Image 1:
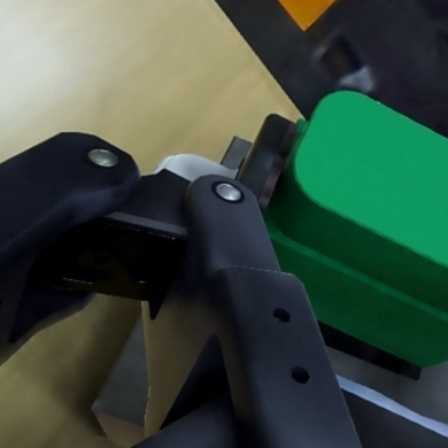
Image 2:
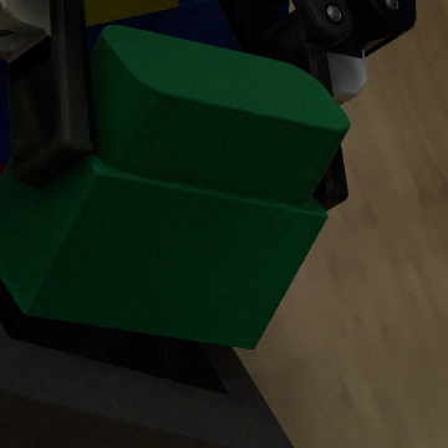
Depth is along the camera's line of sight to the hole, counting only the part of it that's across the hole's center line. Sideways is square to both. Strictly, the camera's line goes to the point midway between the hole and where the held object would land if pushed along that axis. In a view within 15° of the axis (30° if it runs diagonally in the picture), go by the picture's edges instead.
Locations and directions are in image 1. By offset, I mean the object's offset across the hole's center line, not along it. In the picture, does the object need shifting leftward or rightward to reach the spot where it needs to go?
It needs shifting leftward.
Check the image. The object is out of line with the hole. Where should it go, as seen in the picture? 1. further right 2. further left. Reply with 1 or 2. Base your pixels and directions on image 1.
2
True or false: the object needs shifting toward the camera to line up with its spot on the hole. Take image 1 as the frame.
True
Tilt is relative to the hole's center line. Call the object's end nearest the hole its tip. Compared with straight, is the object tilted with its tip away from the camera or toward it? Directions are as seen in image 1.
It's tilted with its tip away from the camera.
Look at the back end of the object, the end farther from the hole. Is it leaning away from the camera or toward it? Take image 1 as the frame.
Toward it
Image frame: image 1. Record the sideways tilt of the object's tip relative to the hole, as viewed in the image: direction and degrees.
Left, 7°
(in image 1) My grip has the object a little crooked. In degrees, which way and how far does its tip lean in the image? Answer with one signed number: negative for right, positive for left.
7°
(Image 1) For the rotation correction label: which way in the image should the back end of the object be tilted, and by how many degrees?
Left, 7°
